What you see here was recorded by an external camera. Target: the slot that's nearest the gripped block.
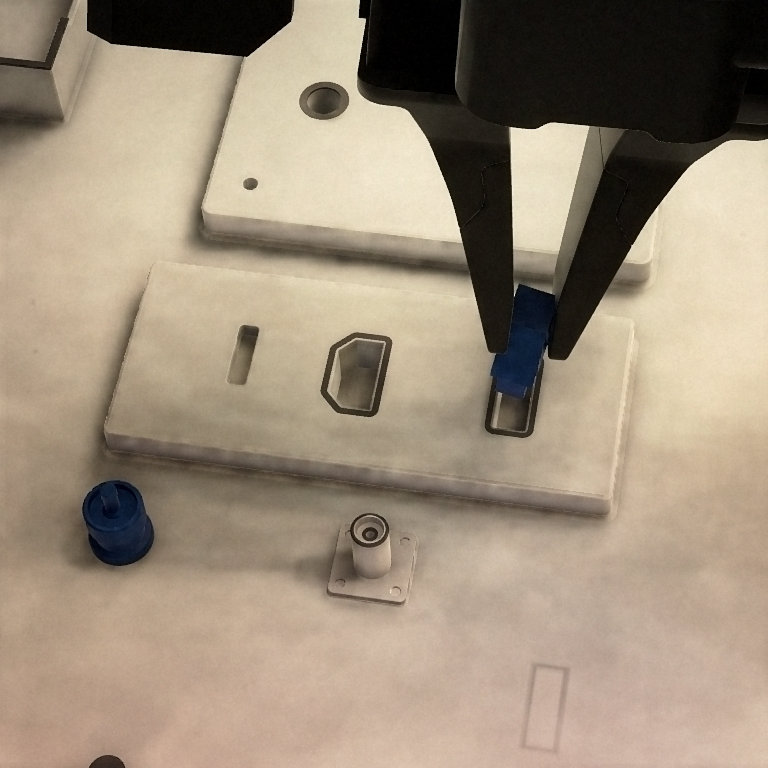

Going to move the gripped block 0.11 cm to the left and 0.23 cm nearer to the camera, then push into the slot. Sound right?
Not yet. Swing the gripped block's tail end 5 degrees to the left and 7 degrees further from the camera, pivoting on its leading end. Turn it 9 degrees anticlockwise, as seen from its tail end. Then make that move, and push it straight in.
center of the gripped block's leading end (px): (520, 361)
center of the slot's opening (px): (514, 393)
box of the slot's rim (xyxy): [492, 356, 536, 431]
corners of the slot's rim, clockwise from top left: (504, 356), (536, 360), (525, 431), (492, 427)
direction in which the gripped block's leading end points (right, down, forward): [-0.04, 0.43, 0.90]
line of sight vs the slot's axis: 33 degrees
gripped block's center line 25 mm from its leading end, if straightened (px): (522, 296)
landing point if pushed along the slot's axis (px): (519, 385)
